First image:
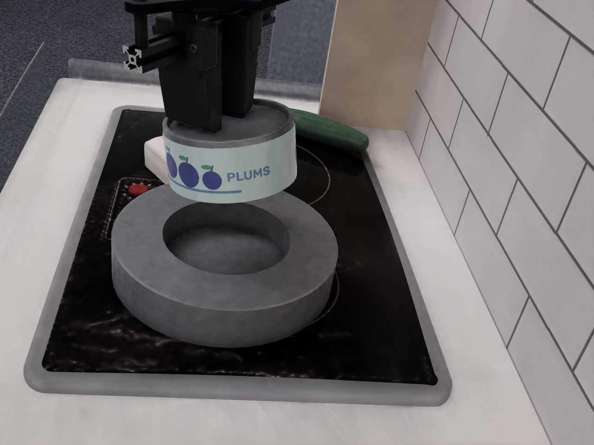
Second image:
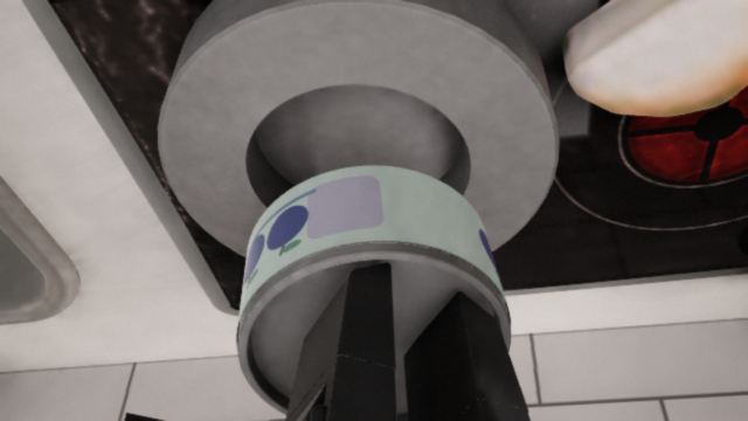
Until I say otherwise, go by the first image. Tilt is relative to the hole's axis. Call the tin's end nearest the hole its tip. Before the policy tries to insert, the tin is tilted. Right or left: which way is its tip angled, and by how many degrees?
Right, 9.7 degrees
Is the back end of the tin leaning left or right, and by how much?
Left, 9.7°
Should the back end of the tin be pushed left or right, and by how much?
Right, 9.7°
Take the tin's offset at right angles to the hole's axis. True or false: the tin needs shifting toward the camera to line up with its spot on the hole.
True
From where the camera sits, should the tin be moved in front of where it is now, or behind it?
in front
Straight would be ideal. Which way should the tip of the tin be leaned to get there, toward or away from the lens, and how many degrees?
Away from the lens, 5.8°
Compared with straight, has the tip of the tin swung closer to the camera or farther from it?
closer
